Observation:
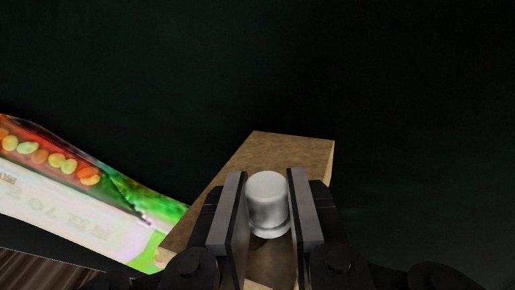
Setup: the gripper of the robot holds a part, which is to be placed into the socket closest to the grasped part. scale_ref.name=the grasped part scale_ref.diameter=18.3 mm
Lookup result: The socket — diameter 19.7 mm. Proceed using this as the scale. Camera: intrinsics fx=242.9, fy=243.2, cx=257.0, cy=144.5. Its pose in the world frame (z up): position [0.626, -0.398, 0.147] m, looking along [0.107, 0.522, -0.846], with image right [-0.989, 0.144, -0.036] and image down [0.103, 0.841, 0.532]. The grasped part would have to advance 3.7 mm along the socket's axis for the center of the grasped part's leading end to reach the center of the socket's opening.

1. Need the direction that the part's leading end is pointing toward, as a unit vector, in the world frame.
[0.06, 1.00, -0.06]
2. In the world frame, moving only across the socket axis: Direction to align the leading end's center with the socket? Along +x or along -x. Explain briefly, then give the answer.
Move right ≈ -9.5 mm, along [-0.99, 0.06, -0.13]
Move farther from the camera ≈ -1.0 mm, along [0.13, -0.01, -0.99]
x: -9.5 × -0.99 + -1.0 × 0.13 = 9.3 mm
Final answer: +x
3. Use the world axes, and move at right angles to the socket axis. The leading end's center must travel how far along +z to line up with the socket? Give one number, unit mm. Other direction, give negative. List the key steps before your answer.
Move right ≈ -9.5 mm, along [-0.99, 0.06, -0.13]
Move farther from the camera ≈ -1.0 mm, along [0.13, -0.01, -0.99]
z: -9.5 × -0.13 + -1.0 × -0.99 = 2.2 mm
Final answer: 2.2
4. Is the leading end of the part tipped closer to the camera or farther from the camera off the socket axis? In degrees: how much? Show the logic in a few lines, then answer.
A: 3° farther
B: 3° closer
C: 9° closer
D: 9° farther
Leading end at (269, 218)
10 mm back along its center line: (267, 201)
If it were straight, that would be at (267, 200)
The difference has a component of 1.1 px closer to the camera
At about 1.95 px/mm, that's 1.1 / 1.95 = 0.6 mm
Its rear end leans asin(0.6 / 10) = 3° that way, so its leading end points farther from the camera
Final answer: A
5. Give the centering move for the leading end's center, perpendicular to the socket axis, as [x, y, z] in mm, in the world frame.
[9.3, -0.6, 2.2]
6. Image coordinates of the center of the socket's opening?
(246, 229)
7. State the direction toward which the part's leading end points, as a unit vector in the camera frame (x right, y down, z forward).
[0.09, 0.81, 0.58]
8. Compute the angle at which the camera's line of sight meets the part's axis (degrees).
38
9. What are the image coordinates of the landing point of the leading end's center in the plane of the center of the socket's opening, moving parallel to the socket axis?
(269, 224)
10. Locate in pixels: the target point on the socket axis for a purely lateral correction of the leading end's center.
(245, 223)
